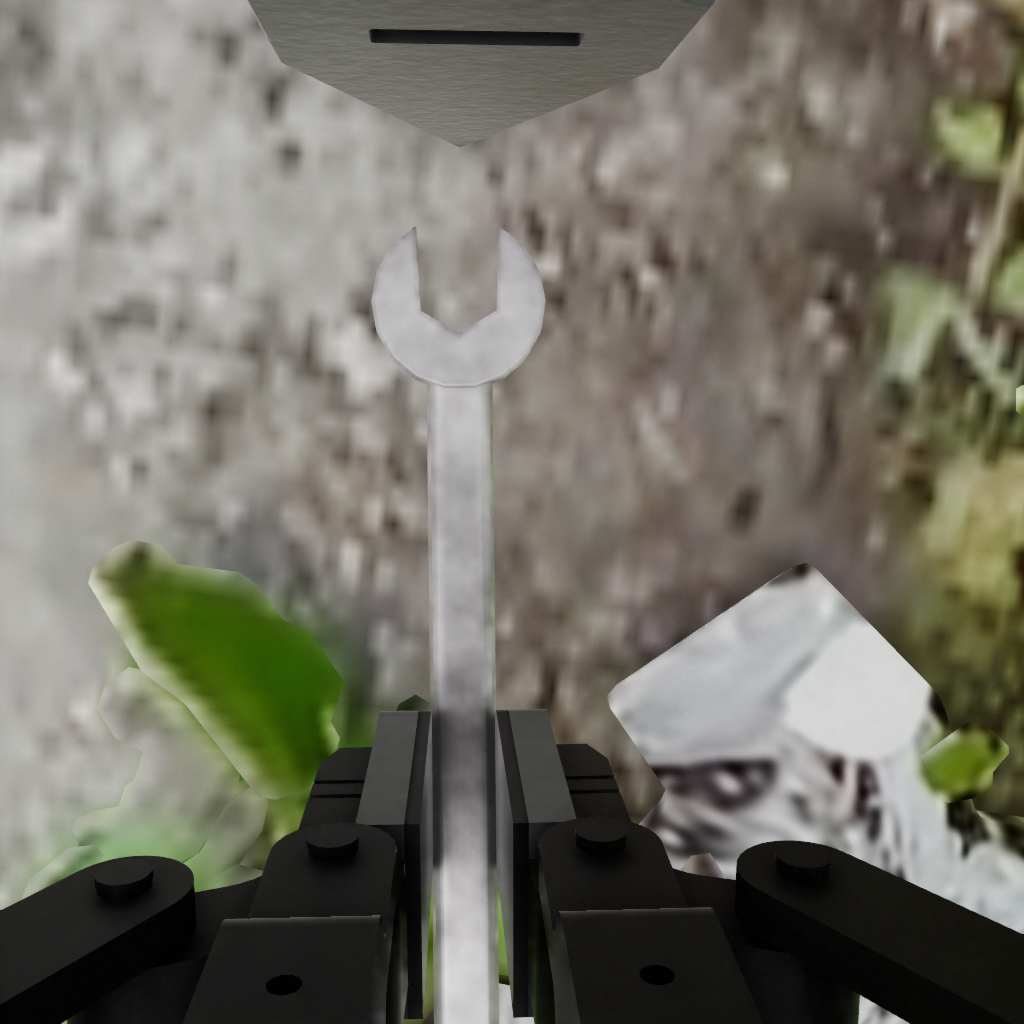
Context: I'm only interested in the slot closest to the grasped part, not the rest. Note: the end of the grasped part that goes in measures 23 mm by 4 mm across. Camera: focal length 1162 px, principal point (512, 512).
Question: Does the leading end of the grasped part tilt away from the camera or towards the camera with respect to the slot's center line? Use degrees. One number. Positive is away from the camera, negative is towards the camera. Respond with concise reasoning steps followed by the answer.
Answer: If it were straight, the grasped part would be seen about 85° from end-on
It's seen about 78° from end-on
Its tail end leans 85 - 78 = 7° towards the camera, so its leading end points away from the camera
Final answer: 7
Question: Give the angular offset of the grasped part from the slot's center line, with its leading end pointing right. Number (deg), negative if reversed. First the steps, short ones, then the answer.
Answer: Leading end at (458, 228)
50 mm back along its center line: (461, 603)
If it were straight, that would be at (460, 595)
The difference has a component of 1.5 px right
At about 7.32 px/mm, that's 1.5 / 7.32 = 0.2 mm
Its tail end leans asin(0.2 / 50) = 0° that way
Final answer: 0
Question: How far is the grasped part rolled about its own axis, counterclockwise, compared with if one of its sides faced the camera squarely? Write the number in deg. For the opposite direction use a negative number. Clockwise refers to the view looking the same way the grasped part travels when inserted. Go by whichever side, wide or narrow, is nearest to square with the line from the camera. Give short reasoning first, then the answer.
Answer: Across its leading end, its midline runs from (402, 228) to (513, 228)
Square to the camera, that would run from (402, 228) to (513, 228)
So it's rolled about 0°
Final answer: 0
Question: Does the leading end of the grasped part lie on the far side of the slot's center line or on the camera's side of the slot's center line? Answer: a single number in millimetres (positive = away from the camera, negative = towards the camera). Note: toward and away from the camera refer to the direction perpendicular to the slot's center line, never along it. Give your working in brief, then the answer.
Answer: Leading end at (458, 228), slot at (476, 37)
Gap along the axis ≈ 21.2 mm
Pushed straight in, it lands at (456, 61)
Its miss has a component of 23.8 px away from the camera
Scale that way ≈ 1.96 px/mm
Offset = 23.8 / 1.96 = 12.1 mm
Final answer: 12.1
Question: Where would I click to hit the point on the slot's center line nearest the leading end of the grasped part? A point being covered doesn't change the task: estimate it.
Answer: (477, 219)
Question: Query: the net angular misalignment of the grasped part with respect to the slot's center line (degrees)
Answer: 7
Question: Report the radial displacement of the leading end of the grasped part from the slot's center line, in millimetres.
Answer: 12.4
